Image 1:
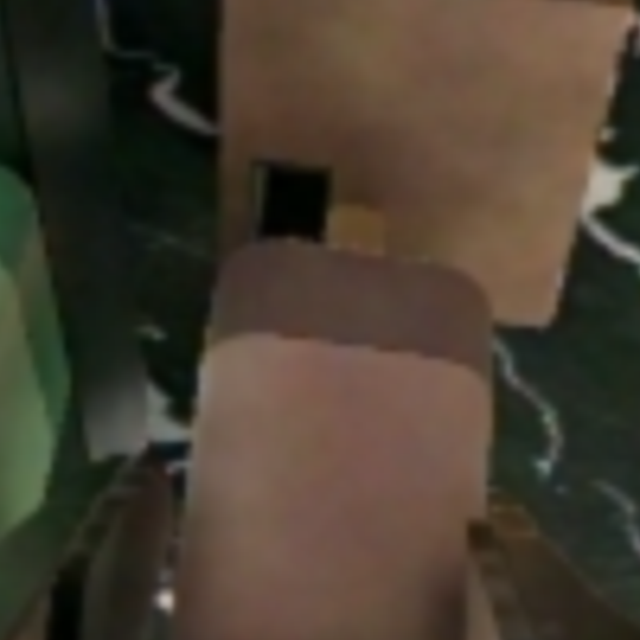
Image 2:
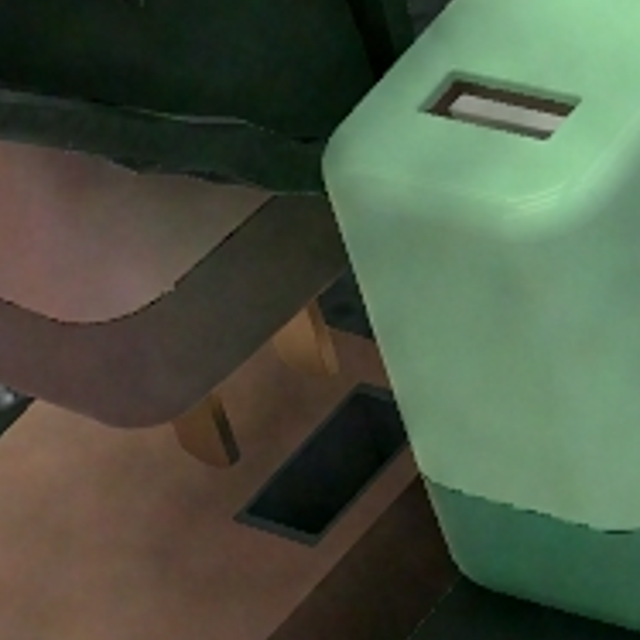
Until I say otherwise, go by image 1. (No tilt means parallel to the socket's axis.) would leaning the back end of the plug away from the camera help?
no
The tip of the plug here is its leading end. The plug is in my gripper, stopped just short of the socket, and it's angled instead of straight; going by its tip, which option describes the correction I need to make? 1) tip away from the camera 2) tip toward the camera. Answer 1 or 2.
1
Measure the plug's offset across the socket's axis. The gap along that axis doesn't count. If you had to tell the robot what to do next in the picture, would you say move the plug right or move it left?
I'd say move it left.
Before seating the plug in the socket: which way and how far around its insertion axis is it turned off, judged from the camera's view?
clockwise 4°
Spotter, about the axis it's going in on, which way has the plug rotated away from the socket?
Clockwise
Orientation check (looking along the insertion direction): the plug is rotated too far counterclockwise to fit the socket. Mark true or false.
False
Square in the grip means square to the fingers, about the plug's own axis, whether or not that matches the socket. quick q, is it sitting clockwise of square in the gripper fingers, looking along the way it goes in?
yes
